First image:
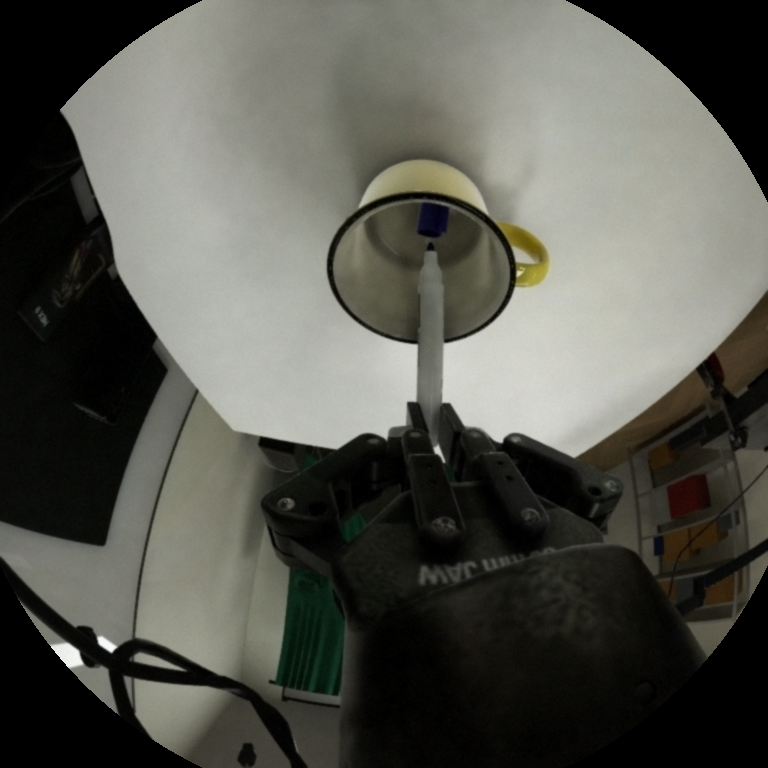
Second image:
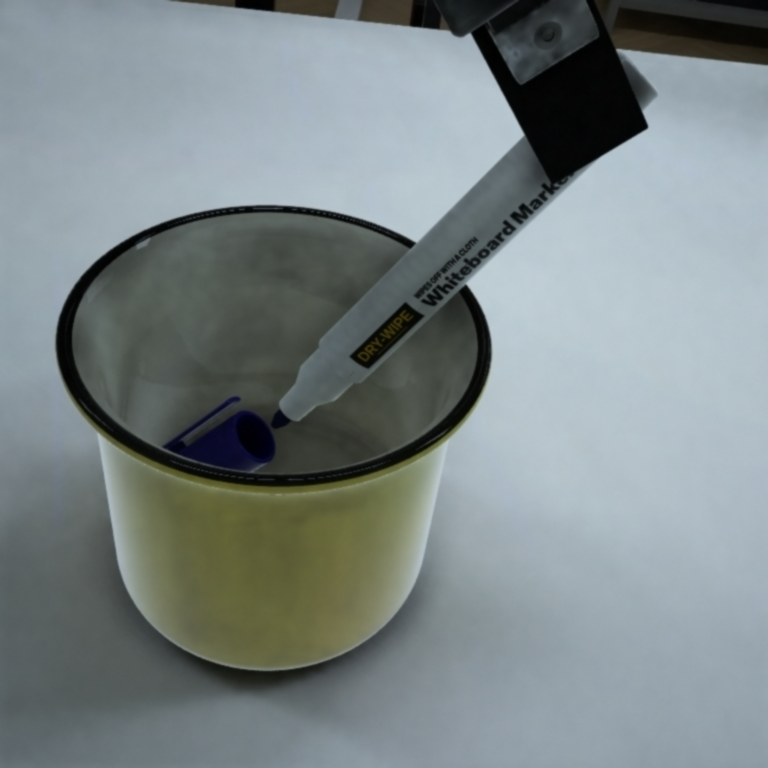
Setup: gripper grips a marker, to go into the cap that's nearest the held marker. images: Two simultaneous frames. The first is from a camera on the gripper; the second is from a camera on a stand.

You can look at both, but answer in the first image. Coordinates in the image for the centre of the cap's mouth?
(428, 233)
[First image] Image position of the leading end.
(430, 242)
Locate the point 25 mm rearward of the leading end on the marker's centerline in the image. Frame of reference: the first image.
(431, 280)
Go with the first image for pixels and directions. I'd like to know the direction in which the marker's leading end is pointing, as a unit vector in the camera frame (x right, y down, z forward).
[0.02, -1.00, -0.06]
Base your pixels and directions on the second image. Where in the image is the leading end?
(272, 427)
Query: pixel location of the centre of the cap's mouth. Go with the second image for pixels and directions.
(254, 436)
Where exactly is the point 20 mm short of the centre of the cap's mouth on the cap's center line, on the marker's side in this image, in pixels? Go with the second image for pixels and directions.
(309, 402)
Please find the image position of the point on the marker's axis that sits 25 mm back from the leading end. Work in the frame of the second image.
(332, 368)
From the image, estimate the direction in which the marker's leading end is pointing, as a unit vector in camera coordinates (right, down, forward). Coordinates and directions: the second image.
[-0.67, 0.61, 0.42]
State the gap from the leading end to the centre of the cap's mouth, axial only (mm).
4.6 mm
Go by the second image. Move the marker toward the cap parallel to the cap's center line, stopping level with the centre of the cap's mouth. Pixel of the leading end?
(260, 434)
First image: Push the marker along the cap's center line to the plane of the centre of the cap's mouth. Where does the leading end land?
(431, 235)
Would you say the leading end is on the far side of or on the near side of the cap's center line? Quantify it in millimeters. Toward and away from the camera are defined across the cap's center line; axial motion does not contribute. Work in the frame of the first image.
far side, 2.0 mm
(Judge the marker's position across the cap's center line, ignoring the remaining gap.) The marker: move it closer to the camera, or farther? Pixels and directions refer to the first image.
Closer
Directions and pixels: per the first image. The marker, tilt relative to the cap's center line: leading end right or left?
left
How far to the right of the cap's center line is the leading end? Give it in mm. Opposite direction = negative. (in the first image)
1.7
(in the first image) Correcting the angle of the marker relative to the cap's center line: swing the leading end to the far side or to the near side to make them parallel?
near side
